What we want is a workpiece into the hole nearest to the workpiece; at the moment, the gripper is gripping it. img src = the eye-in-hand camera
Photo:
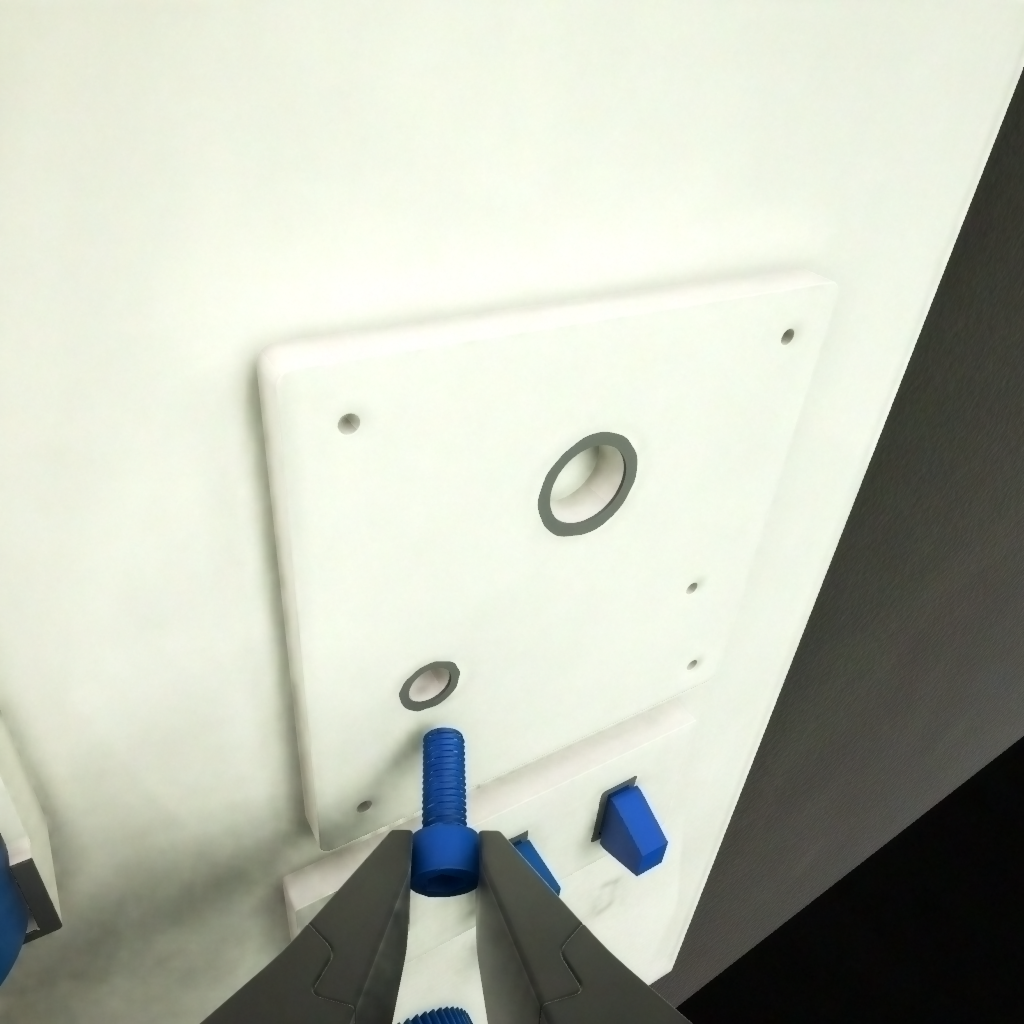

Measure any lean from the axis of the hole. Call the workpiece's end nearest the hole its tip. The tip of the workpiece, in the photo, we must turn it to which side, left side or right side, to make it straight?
left
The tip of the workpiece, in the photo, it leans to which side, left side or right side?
right
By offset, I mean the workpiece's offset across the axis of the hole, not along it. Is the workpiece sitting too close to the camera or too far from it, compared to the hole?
Too far
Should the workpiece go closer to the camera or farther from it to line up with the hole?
Closer
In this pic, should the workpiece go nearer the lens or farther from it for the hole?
Nearer
